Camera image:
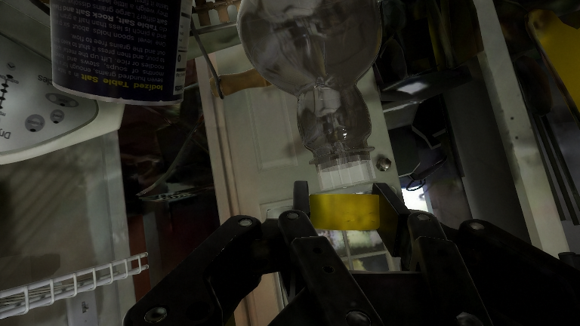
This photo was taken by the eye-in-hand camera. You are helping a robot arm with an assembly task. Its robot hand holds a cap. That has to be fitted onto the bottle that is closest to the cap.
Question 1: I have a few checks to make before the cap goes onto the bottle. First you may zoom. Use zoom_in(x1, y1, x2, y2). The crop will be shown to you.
zoom_in(260, 130, 400, 270)
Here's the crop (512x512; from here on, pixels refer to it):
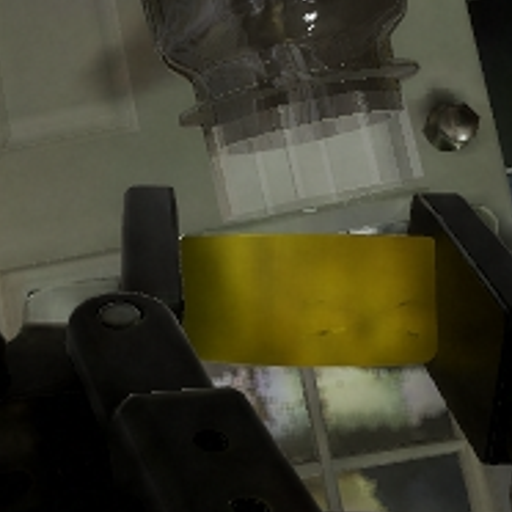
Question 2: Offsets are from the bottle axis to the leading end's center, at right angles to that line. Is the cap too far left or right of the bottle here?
left
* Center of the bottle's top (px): x=320, y=201
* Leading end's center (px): x=304, y=237
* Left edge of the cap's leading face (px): x=179, y=237
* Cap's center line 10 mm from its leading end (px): x=306, y=311
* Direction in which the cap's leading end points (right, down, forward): [0.01, -0.99, 0.13]
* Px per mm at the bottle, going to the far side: 0.4
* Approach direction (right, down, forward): [-0.19, -0.97, 0.15]
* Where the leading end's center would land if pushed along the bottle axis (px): x=297, y=203
